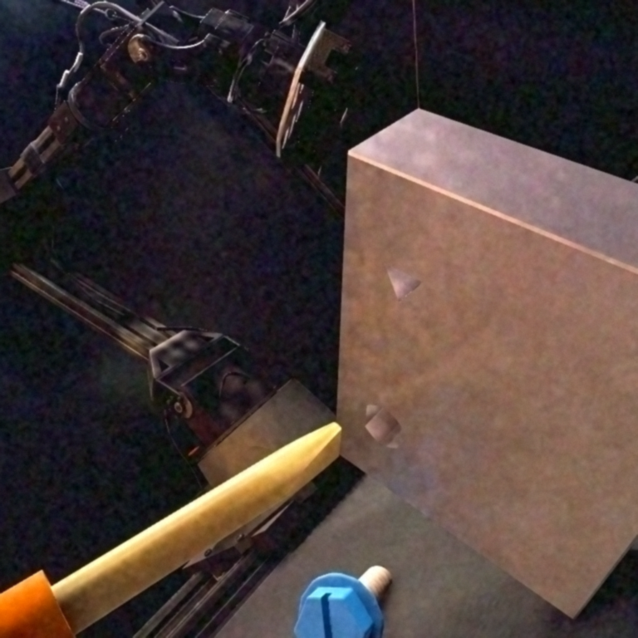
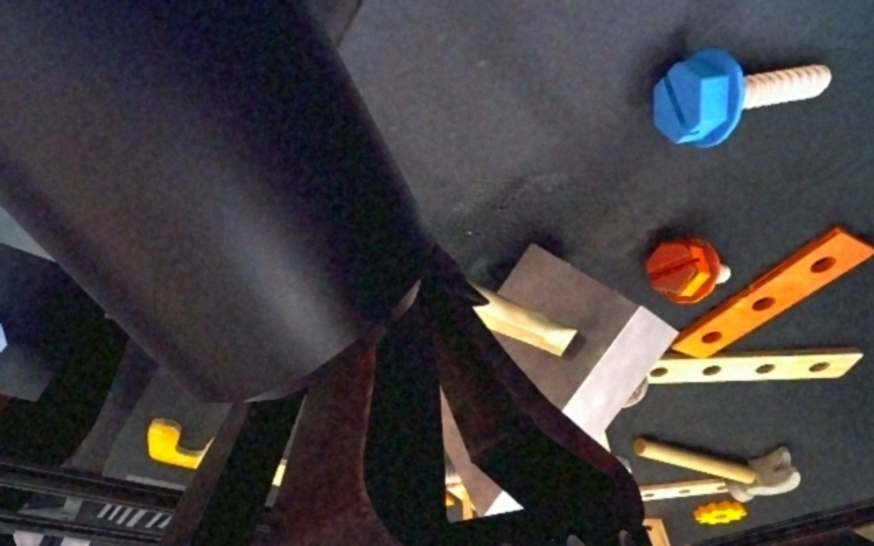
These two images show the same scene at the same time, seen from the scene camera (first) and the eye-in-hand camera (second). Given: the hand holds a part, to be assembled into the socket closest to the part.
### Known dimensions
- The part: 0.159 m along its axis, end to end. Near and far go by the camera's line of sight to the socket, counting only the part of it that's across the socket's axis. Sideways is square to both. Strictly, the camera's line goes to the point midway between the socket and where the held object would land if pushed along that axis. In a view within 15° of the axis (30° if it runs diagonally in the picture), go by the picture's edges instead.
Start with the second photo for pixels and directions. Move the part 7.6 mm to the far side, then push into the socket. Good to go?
No. Swing the part's back end 5° toward the top of the picture and 11° to the far side, pivoting on its leading end. Then make that move, and slide it straight in.

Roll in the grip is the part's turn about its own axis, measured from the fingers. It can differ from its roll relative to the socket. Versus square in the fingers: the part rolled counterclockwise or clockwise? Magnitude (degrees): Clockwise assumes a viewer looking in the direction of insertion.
30° counterclockwise

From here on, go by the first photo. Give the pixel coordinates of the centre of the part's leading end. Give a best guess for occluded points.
(337, 438)

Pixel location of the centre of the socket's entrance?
(382, 426)

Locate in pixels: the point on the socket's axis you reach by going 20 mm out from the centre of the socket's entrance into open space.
(337, 475)

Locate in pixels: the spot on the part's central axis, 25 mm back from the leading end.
(262, 486)

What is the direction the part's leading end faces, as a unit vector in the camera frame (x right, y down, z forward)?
[0.78, -0.39, 0.49]

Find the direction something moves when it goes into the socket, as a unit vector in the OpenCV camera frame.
[0.64, -0.53, 0.56]

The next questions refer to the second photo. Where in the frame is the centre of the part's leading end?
(566, 341)

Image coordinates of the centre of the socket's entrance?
(571, 344)

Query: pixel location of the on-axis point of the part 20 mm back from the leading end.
(535, 328)

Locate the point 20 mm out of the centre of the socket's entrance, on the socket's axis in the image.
(537, 325)

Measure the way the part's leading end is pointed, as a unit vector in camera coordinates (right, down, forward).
[0.72, 0.32, 0.62]

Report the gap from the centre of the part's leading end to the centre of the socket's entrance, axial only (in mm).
10.5

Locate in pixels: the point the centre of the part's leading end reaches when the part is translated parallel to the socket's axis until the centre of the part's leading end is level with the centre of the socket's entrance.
(583, 351)

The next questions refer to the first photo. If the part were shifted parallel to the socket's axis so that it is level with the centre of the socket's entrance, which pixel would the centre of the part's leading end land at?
(360, 415)

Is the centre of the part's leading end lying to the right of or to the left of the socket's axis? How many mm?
6.5 mm left

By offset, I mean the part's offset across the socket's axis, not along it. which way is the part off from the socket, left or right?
left
